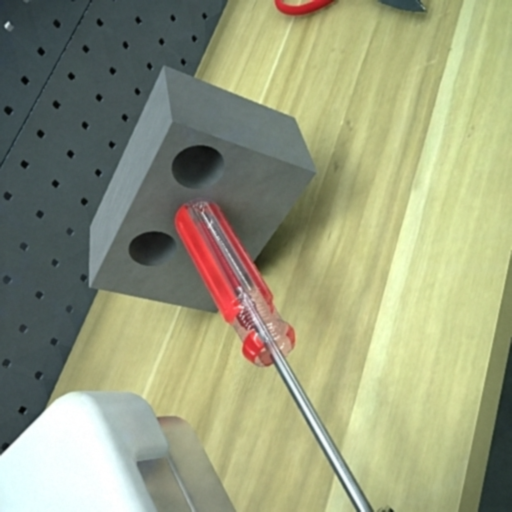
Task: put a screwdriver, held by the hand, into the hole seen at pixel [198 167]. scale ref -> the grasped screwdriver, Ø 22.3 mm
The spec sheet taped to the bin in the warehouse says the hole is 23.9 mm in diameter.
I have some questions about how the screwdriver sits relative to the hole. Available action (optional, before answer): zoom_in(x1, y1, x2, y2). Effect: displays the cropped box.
zoom_in(90, 110, 330, 350)
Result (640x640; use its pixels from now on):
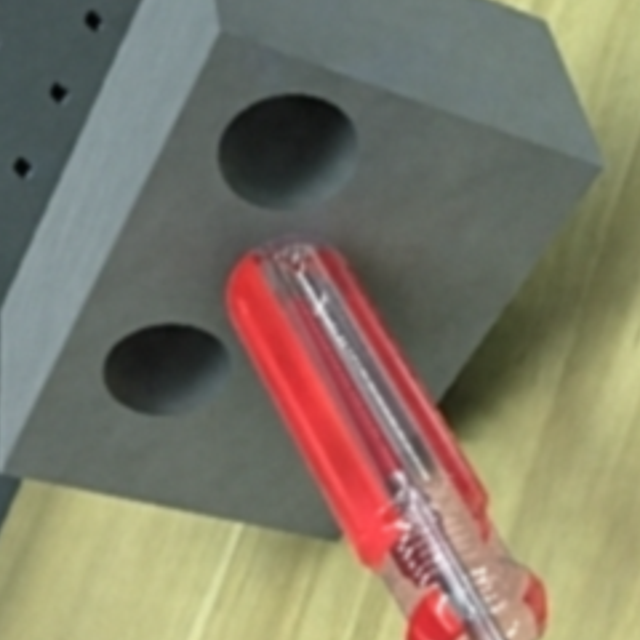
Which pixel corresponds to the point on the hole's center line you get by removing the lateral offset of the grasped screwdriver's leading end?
(290, 160)
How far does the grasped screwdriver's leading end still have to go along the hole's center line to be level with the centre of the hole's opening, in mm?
2 mm
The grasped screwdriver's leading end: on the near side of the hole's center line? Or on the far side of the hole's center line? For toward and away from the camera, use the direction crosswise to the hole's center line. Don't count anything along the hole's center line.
far side
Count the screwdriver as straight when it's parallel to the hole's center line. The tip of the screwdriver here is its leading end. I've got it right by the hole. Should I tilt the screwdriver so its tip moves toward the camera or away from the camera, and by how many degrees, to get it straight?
Tip away from the camera, 5°
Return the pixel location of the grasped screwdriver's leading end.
(277, 270)
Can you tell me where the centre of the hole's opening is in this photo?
(289, 154)
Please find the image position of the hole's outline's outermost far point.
(298, 209)
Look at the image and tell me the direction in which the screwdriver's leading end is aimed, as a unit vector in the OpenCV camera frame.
[-0.43, -0.69, 0.59]
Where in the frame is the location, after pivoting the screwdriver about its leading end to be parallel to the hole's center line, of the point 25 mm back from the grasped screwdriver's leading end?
(293, 368)
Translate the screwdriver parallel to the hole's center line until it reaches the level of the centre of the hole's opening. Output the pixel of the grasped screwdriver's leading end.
(276, 263)
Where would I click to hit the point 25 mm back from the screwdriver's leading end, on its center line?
(332, 366)
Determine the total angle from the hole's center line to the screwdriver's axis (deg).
15
